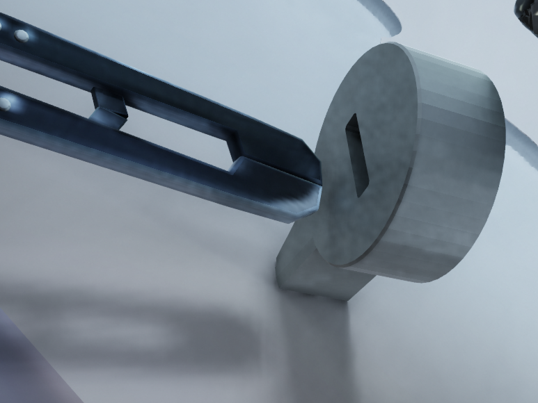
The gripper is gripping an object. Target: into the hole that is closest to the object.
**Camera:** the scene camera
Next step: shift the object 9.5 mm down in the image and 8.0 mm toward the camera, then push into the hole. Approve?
Not yet. That move goes the wrong way. Swing the object's rear end 6° down in the image and 5° away from the camera, pivoting on its leading end. Roll it 15° counterclockwise, as seen from its rear end. Shift the object 9.5 mm up in the image and 8.0 mm toward the camera. Then guide it straight in.
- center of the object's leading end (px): (318, 189)
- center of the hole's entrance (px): (356, 154)
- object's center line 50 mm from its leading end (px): (103, 111)
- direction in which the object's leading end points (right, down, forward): [0.84, 0.28, 0.47]
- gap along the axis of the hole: 3.4 mm
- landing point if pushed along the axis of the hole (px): (331, 192)
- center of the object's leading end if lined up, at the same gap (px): (342, 150)
